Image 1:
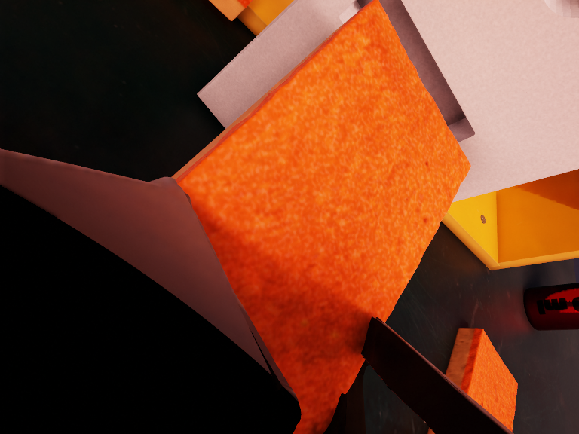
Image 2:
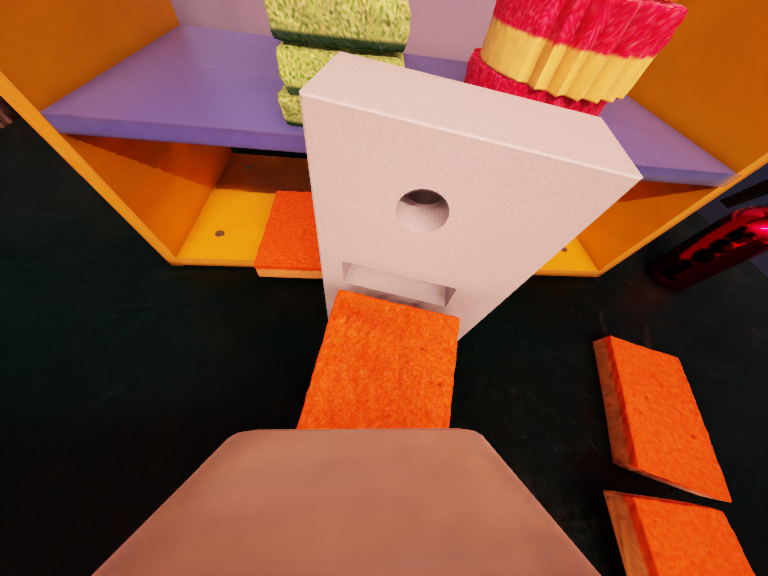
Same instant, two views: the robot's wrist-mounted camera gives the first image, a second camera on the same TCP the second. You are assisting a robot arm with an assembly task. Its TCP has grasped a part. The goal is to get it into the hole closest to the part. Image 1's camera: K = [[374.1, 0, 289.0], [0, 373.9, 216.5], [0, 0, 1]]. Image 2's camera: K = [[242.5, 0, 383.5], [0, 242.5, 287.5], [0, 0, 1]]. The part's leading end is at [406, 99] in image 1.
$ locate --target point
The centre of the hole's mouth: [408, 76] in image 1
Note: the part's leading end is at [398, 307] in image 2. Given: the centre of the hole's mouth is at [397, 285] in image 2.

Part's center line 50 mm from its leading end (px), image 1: [335, 190]
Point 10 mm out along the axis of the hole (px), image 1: [402, 87]
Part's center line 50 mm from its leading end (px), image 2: [378, 400]
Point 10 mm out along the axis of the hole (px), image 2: [394, 299]
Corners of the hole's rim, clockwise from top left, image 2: [342, 261], [458, 289], [445, 306], [342, 282]
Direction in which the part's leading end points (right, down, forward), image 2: [0.22, -0.91, 0.36]
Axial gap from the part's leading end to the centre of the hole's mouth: 15.9 mm
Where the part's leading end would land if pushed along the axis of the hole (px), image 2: [402, 285]
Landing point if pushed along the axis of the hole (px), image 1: [416, 80]

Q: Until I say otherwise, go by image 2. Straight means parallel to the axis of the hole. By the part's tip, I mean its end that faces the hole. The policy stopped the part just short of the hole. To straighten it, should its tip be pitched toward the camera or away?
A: Its tip should be pitched away from the camera.

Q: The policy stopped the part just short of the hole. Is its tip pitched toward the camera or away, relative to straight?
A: Its tip is pitched toward the camera.

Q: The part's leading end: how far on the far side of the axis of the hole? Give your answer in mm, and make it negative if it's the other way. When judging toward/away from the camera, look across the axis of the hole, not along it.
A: -1.5

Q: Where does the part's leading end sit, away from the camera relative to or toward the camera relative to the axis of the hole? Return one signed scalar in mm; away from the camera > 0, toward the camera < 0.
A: -1.5

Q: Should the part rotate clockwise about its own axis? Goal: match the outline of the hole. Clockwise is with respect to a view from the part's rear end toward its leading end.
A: No

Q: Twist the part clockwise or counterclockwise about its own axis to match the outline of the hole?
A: Counterclockwise

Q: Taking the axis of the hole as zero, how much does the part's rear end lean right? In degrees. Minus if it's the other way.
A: -1

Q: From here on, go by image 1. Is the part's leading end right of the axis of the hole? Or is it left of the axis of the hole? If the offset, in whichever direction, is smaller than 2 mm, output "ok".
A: Right

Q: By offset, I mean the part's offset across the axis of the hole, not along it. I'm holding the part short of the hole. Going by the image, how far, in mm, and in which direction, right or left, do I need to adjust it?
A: 3.4 mm, left

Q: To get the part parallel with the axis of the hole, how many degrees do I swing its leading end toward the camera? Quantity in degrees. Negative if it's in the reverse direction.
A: -10
